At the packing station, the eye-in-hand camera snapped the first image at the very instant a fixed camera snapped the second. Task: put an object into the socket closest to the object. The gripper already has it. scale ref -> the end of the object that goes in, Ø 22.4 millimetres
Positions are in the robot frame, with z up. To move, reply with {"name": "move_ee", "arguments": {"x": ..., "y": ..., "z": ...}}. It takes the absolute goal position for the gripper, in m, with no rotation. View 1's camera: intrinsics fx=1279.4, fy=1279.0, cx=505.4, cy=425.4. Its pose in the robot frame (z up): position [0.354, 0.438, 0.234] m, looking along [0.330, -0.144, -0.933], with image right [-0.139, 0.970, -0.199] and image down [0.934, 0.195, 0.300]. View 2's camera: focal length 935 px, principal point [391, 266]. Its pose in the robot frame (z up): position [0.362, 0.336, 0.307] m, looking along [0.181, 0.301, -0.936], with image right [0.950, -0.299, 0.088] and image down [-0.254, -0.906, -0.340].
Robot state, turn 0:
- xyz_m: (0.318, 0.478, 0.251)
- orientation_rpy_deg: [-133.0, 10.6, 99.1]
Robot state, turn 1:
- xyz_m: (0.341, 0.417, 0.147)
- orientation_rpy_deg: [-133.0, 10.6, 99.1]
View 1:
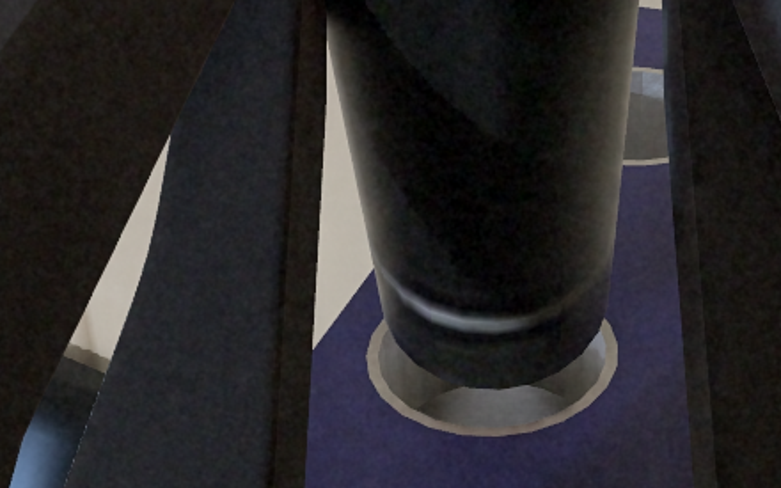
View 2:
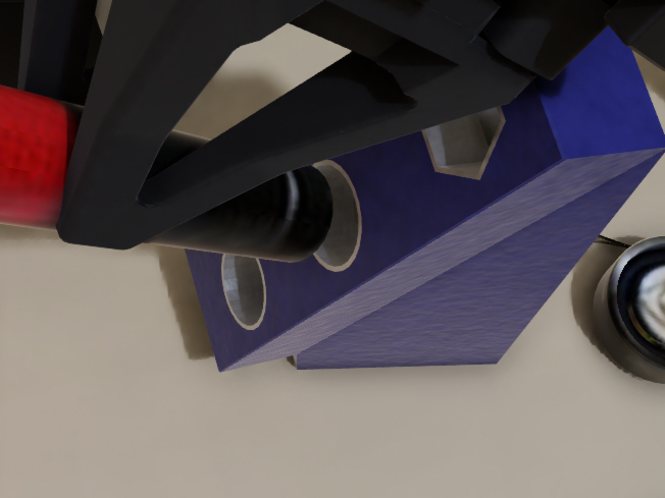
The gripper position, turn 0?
(0.318, 0.478, 0.251)
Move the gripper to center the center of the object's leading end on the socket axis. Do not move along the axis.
{"name": "move_ee", "arguments": {"x": 0.340, "y": 0.416, "z": 0.146}}
